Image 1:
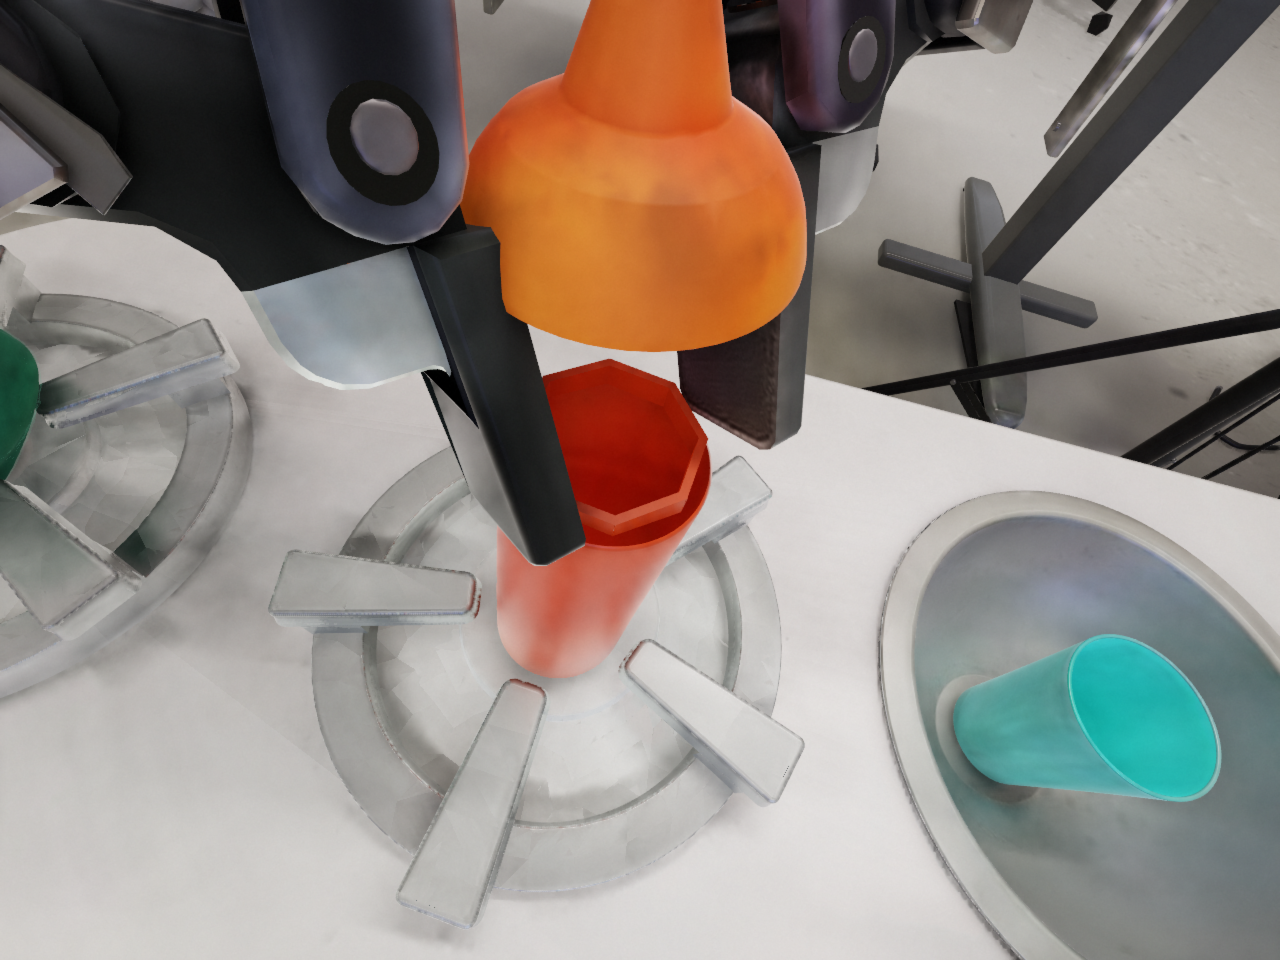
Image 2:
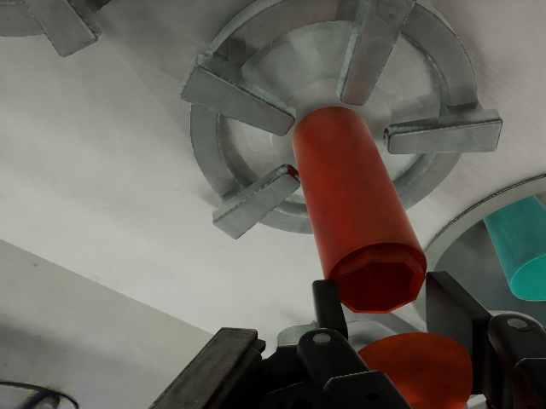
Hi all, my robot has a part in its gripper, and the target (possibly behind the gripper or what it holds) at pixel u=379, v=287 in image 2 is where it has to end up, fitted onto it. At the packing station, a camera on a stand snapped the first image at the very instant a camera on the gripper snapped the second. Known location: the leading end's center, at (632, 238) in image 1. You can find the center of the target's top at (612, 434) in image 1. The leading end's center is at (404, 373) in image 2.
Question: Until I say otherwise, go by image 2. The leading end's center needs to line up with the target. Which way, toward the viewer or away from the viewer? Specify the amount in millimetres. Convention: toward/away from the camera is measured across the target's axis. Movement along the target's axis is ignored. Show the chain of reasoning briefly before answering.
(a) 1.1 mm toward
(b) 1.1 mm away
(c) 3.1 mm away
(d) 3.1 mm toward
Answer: Image 2: leading end at (404, 373), target at (379, 287)
Image 1: leading end at (632, 238), target at (612, 434)
Let g be the gap along the axis, d the offset away from image 2's camera, and s the offset to the right in image 2
s ≈ 1.1 mm
In image 2 it looks 23.8 mm out along the axis: 0.8 g + 0.61 d = 23.8
In image 1 it looks 20.2 mm out along the axis: 0.56 g - 0.48 d + 0.67 s = 20.2
Solving: g = 32.1 mm, d = -3.1 mm
Answer: c

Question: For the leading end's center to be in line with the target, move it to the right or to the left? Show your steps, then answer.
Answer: Leading end at (404, 373), target at (379, 287)
Gap along the axis ≈ 32.1 mm
Pushed straight on, it lands at (381, 281)
Its miss has a component of 3.4 px to the right
Scale that way ≈ 3.14 px/mm
Offset = 3.4 / 3.14 = 1.1 mm
Answer: Left

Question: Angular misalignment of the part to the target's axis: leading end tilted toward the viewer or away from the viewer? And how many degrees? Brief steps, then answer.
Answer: If it were straight, the part would be seen about 62° from end-on
It's seen about 56° from end-on
Its rear end leans 62 - 56 = 6° toward the viewer, so its leading end points away from the viewer
Answer: Away, 6 degrees
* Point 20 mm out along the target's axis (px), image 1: (630, 341)
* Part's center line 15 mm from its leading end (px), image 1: (645, 68)
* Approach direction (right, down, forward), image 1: [-0.15, 0.48, 0.86]
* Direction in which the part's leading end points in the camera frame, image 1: [-0.08, 0.56, 0.82]
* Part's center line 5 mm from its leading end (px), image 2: (409, 389)
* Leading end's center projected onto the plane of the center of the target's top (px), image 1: (603, 418)

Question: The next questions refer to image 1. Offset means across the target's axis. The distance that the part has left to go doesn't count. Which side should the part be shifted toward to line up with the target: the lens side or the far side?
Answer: the lens side

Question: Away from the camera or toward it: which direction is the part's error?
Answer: Away from the camera.
